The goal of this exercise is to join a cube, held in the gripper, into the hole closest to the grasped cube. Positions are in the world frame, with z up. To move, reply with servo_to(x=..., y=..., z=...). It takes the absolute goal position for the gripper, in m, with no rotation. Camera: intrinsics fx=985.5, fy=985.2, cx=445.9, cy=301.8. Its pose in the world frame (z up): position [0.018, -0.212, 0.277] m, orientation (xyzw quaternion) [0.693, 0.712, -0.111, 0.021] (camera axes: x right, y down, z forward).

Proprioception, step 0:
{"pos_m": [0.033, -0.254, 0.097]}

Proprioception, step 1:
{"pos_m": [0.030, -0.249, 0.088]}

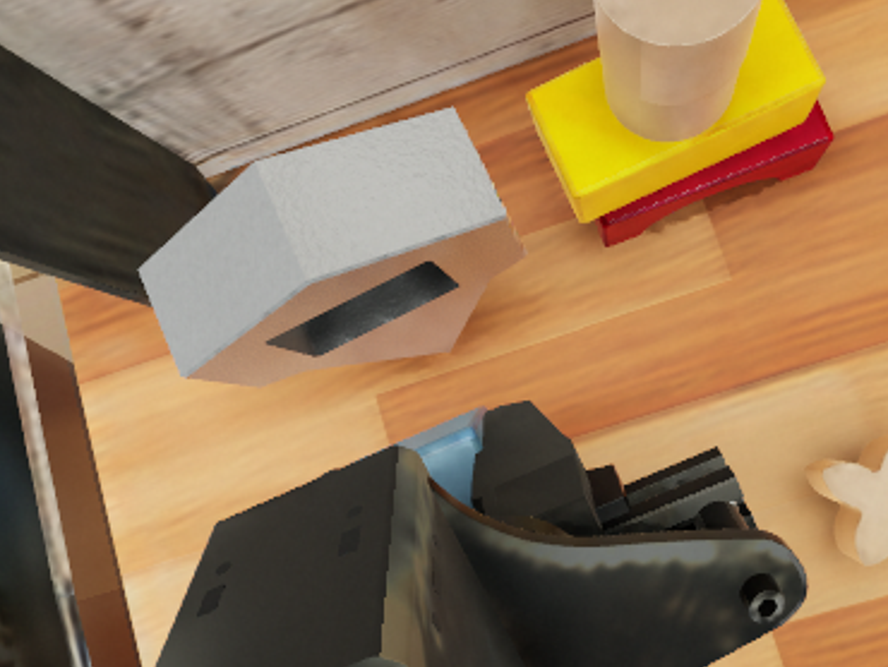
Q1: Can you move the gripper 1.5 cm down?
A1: servo_to(x=0.030, y=-0.249, z=0.073)
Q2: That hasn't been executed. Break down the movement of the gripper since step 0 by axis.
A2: [-0.003, 0.005, -0.009]
